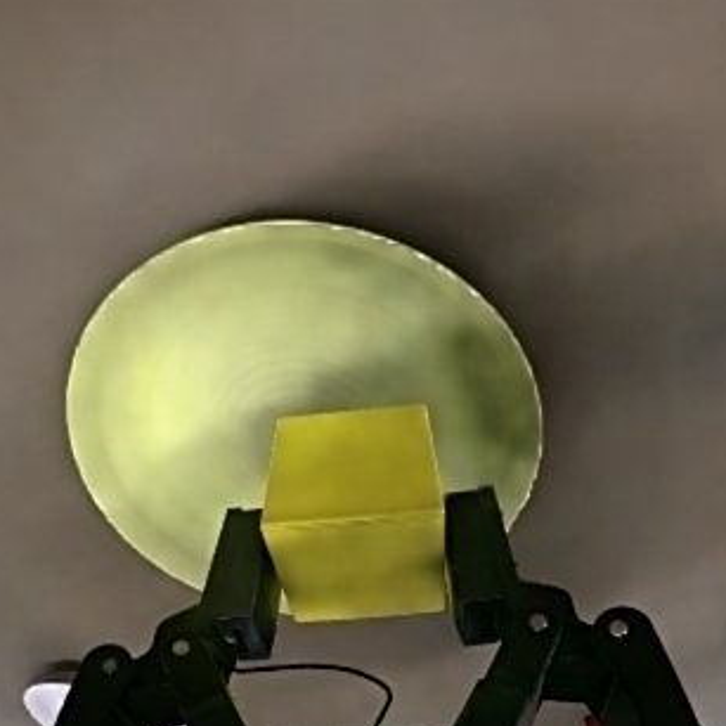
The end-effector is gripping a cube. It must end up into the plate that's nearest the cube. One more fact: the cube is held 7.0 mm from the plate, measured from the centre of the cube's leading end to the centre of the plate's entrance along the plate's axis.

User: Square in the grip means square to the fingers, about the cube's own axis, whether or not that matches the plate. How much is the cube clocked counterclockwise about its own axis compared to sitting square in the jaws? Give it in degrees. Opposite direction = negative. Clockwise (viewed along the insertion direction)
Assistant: -1

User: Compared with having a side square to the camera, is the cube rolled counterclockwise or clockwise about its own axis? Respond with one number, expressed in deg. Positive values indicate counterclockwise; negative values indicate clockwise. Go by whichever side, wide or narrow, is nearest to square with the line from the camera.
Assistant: 6

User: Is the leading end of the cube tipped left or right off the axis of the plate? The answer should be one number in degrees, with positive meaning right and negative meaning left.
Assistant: -1

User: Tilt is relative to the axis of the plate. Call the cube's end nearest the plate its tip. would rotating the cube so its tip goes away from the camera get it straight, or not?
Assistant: yes

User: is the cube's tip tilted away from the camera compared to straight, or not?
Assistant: no

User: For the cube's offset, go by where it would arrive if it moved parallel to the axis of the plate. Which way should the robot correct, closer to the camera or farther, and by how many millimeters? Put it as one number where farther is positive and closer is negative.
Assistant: +10.7 mm

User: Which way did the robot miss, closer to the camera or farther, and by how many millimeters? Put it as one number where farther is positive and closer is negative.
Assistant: -10.7 mm

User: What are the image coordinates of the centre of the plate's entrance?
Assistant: [296, 469]

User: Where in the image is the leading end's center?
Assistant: [358, 464]

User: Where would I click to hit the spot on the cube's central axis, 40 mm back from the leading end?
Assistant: [360, 552]

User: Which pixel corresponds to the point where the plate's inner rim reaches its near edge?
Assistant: [310, 227]

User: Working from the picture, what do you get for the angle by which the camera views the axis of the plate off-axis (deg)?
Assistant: 40°

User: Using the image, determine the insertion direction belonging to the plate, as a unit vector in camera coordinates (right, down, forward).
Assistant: [0.00, -0.53, 0.85]

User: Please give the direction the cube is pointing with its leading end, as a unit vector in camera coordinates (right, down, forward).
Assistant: [-0.02, -0.58, 0.82]

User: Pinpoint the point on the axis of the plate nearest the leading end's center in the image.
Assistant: [294, 481]

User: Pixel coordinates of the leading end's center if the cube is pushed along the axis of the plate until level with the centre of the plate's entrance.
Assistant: [358, 452]
